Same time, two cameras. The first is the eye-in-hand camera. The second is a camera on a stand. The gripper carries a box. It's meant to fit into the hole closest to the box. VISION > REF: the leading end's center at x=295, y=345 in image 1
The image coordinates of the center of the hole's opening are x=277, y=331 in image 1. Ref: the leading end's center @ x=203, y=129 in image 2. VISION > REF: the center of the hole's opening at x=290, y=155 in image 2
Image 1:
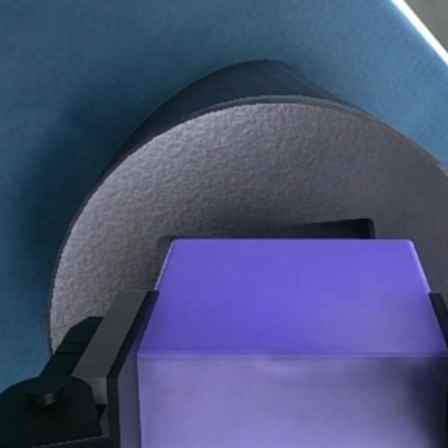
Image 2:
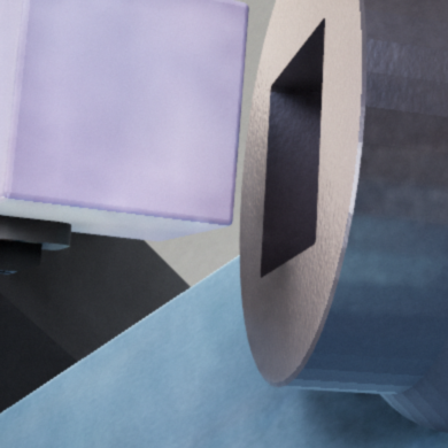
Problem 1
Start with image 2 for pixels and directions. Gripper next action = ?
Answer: Swing the box's back end 9.4° further from the camera, pivoting on its leading end. Twist it 5.2° anticlockwise, as seen from its back end. Move the box 3.6 mm toward the bottom of the picture and 4.3 mm nearer to the camera. Then guide it straight in.
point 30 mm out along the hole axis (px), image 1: x=274, y=374
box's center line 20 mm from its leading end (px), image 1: x=295, y=393
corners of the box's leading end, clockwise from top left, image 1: x=171, y=237, x=417, y=236, x=409, y=445, x=181, y=445
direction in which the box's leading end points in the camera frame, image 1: [0.01, -0.28, 0.96]
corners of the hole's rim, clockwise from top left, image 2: x=325, y=16, x=315, y=243, x=260, y=278, x=270, y=83
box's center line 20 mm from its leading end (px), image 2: x=123, y=117
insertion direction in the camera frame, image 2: [0.95, 0.10, 0.30]
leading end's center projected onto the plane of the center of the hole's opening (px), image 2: x=288, y=140
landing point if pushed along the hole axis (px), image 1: x=295, y=317
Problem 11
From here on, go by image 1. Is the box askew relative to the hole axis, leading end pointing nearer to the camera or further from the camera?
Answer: nearer
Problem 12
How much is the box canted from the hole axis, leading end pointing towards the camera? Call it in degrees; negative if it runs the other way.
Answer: 9.5
